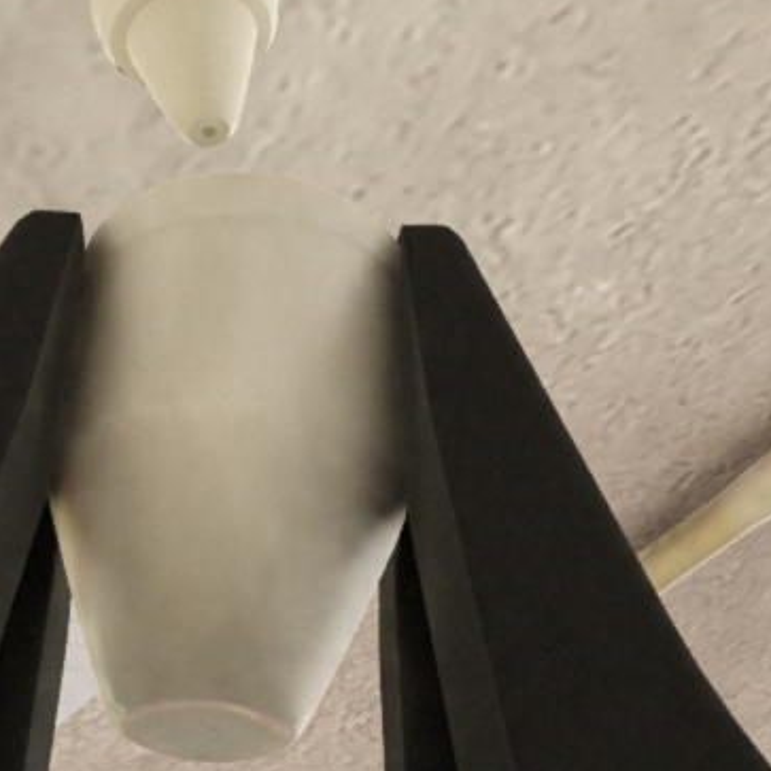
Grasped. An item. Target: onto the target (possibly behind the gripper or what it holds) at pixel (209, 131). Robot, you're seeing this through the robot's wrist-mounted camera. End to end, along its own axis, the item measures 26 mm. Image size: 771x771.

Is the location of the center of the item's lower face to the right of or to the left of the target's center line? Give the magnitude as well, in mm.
0 mm
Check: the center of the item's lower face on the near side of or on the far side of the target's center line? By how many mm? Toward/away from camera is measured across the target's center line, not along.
0 mm
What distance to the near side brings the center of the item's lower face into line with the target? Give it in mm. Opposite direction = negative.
0
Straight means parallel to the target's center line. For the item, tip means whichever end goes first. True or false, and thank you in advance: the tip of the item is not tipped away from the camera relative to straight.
False
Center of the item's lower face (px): [248, 280]
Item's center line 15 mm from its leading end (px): [226, 513]
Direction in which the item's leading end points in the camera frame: [0.03, -0.67, 0.74]
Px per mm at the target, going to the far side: 10.6
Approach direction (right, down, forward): [-0.22, -0.66, 0.72]
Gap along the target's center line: 12 mm
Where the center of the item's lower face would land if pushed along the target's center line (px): [214, 132]
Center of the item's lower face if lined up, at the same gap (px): [243, 279]
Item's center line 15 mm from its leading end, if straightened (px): [300, 506]
